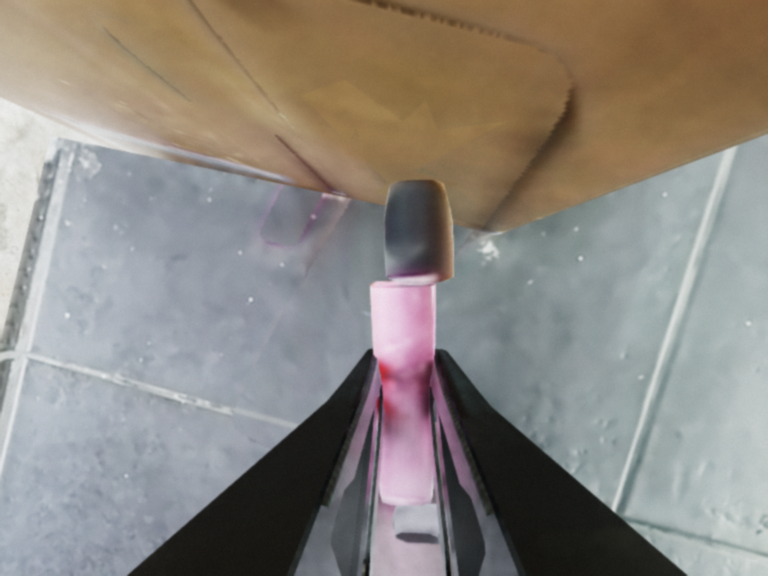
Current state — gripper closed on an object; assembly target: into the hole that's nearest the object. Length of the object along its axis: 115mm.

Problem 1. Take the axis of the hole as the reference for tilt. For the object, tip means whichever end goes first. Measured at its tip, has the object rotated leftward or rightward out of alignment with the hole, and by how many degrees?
Rightward, 6°
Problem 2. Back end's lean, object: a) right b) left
b
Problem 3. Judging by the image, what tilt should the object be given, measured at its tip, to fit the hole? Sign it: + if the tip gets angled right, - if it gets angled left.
-6°
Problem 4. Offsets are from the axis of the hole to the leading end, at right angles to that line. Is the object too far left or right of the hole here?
left
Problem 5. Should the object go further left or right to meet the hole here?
right
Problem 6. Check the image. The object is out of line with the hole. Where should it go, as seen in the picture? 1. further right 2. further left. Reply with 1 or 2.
1
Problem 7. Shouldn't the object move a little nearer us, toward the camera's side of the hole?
Yes
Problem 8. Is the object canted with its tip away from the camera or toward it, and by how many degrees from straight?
Tip toward the camera, 13°
